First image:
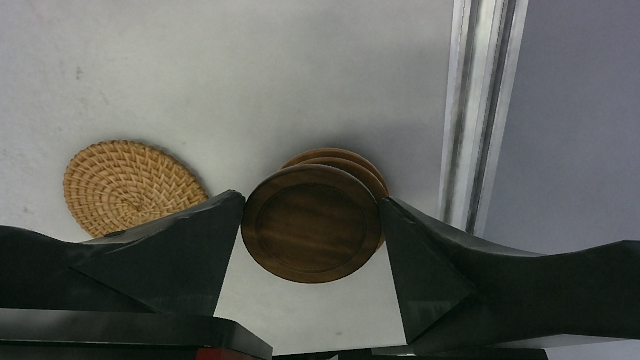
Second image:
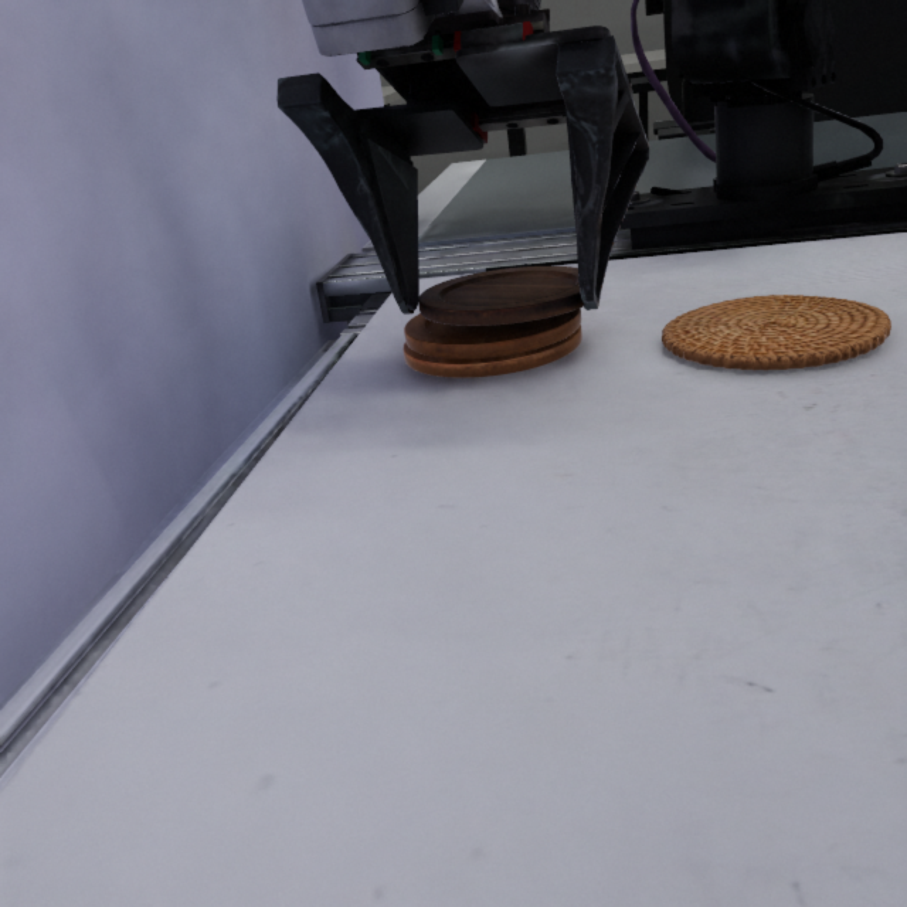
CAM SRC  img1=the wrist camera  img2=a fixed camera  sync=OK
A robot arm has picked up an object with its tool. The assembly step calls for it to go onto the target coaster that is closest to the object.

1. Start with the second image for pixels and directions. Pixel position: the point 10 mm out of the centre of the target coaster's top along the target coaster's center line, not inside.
[488, 297]

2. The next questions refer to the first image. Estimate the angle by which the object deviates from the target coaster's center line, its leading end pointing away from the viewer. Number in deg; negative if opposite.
-1

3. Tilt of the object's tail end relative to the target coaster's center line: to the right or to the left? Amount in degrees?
0°

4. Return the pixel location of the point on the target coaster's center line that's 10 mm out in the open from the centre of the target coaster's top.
[328, 230]

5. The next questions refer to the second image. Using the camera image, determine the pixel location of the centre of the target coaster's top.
[491, 316]

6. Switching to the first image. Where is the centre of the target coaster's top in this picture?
[327, 222]

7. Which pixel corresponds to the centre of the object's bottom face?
[311, 226]

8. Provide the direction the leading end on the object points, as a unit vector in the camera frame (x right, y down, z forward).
[0.00, -0.43, 0.90]

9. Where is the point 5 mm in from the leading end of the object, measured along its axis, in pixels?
[311, 230]

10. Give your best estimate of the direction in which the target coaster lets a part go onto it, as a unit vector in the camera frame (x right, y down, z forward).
[0.00, -0.41, 0.91]

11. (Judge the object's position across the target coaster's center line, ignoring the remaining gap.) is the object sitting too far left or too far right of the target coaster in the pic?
too far left

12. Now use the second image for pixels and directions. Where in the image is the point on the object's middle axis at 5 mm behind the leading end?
[508, 291]

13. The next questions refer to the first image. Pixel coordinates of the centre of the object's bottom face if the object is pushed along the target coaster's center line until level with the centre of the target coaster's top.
[311, 219]

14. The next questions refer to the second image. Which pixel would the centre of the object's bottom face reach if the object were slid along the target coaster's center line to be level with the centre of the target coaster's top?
[511, 316]

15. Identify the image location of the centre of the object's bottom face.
[509, 301]

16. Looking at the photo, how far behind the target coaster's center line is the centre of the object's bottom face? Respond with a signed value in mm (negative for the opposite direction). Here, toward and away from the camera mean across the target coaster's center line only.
-4.6

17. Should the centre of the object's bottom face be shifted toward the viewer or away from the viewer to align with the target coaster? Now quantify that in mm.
Away, 4.6 mm

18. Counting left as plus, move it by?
10.2 mm

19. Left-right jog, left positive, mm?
10.2 mm
